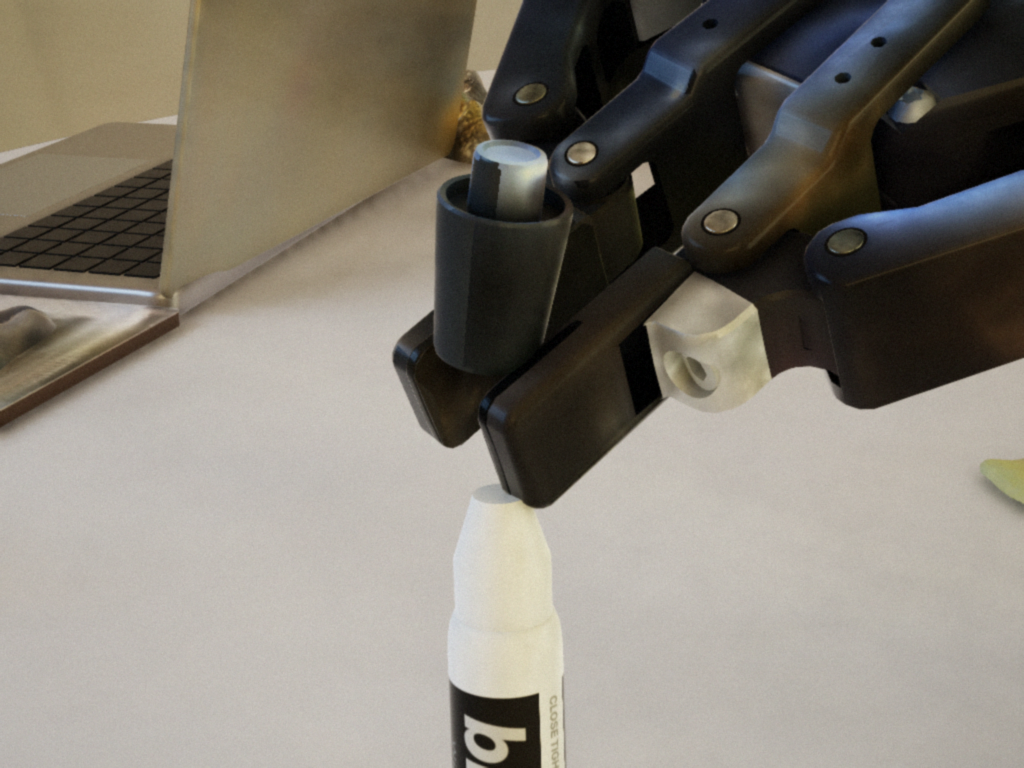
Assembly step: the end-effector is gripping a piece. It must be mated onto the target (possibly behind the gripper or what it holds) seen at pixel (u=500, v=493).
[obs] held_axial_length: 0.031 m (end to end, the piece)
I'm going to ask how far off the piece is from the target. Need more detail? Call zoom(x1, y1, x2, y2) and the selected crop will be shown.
zoom(250, 190, 700, 640)
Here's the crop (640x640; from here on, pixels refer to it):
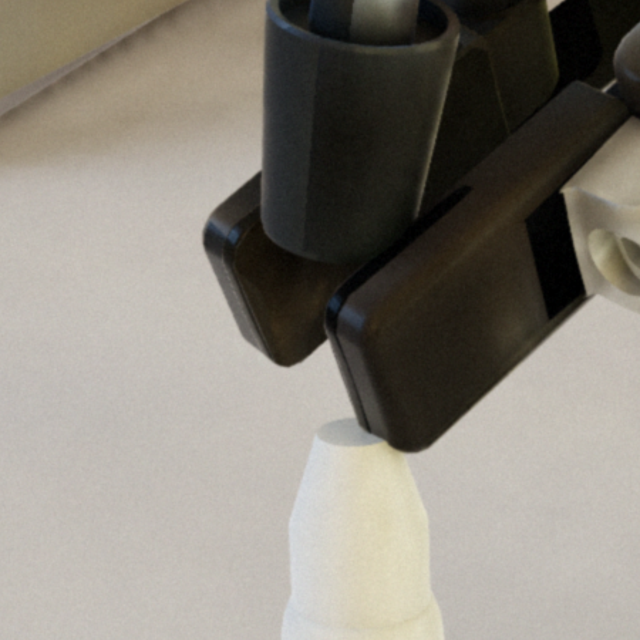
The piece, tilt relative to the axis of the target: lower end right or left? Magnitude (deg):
8° left
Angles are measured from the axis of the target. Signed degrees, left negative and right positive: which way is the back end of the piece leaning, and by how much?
+8°
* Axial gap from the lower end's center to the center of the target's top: 20.7 mm
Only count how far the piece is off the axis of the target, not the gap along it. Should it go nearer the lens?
Yes
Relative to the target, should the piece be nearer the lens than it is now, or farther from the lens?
Nearer
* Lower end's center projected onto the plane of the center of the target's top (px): (343, 422)
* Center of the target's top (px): (355, 431)
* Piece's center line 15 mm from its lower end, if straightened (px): (330, 85)
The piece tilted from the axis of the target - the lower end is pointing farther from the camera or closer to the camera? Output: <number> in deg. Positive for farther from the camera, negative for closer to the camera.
9
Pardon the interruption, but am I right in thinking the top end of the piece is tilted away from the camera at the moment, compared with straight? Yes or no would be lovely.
No
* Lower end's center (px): (336, 230)
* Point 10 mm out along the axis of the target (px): (352, 339)
